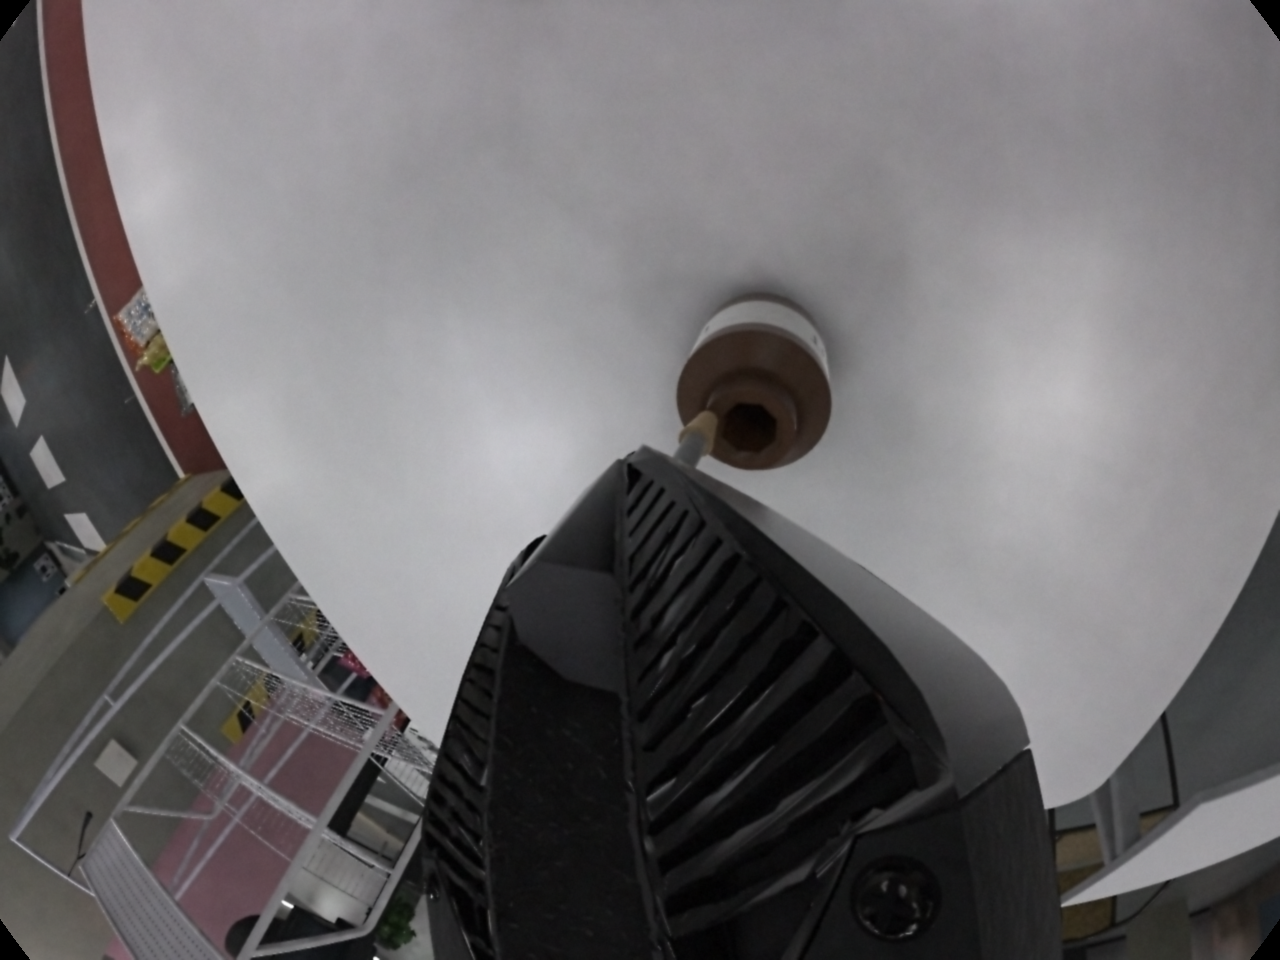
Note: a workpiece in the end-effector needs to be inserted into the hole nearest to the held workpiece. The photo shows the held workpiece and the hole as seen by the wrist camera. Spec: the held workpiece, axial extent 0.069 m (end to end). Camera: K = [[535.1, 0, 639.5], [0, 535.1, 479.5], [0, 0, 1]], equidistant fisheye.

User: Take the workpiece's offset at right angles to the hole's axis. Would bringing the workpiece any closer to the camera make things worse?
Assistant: Yes
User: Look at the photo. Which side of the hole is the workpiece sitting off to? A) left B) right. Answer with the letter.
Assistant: A
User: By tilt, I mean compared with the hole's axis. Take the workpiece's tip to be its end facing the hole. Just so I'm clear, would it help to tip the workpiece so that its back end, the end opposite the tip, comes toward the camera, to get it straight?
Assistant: No
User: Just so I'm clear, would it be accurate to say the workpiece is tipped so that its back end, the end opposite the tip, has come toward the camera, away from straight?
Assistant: Yes
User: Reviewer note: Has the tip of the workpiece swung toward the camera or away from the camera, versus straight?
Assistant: The tip has swung 4° away from the camera.
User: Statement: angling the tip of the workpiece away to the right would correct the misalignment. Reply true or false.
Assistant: false
